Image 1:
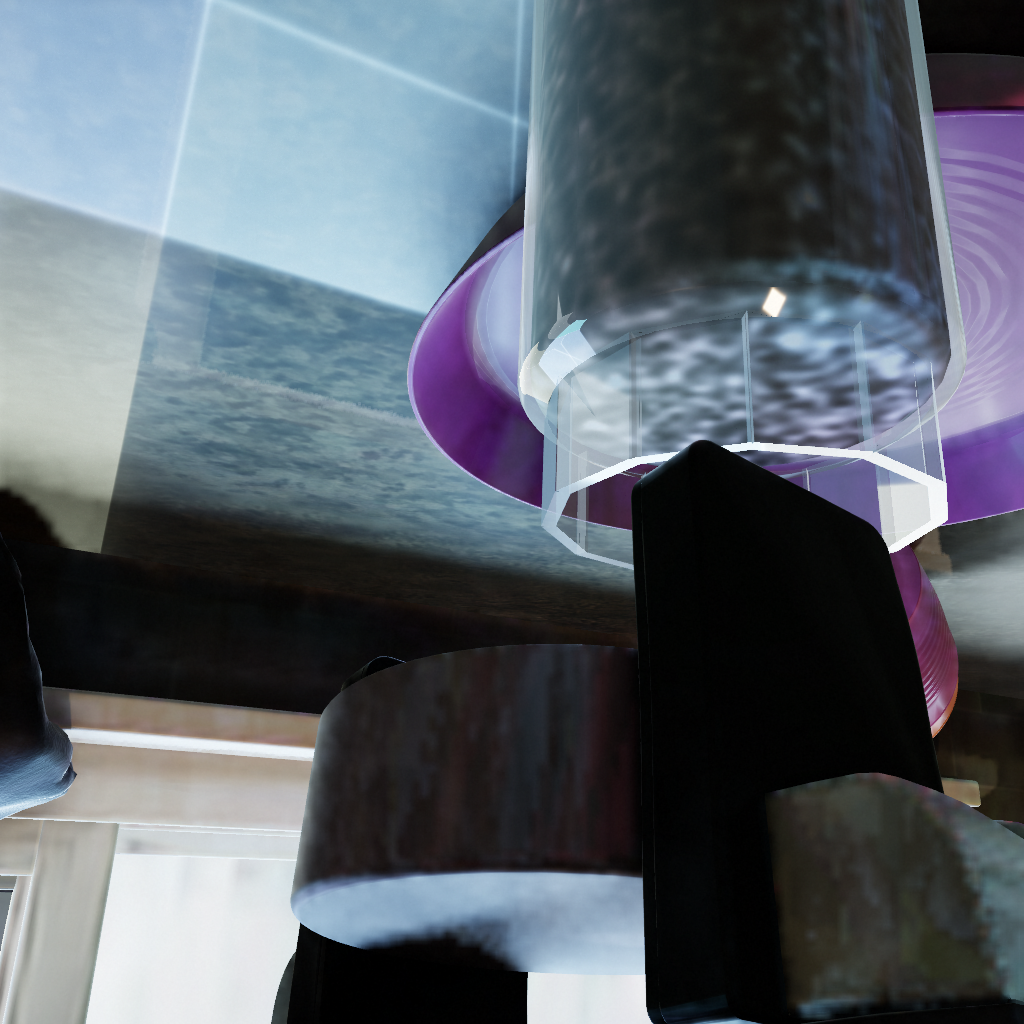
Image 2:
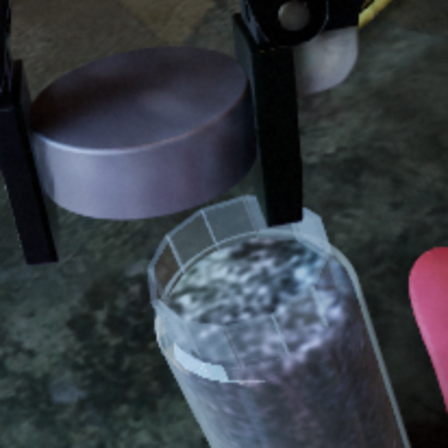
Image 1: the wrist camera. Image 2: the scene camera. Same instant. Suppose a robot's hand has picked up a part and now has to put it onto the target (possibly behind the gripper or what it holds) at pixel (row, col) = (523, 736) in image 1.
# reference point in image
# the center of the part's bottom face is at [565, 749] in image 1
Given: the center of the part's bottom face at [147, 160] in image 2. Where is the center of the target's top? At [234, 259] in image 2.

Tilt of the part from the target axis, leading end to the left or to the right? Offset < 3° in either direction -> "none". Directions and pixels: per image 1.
none
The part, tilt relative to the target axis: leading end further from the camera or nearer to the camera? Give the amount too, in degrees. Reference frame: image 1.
14° further
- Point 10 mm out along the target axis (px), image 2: [220, 224]
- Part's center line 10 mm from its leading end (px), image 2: [139, 116]
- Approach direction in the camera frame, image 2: [0.43, 0.69, 0.58]
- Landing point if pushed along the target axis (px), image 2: [180, 234]
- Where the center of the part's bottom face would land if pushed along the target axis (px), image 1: [570, 520]
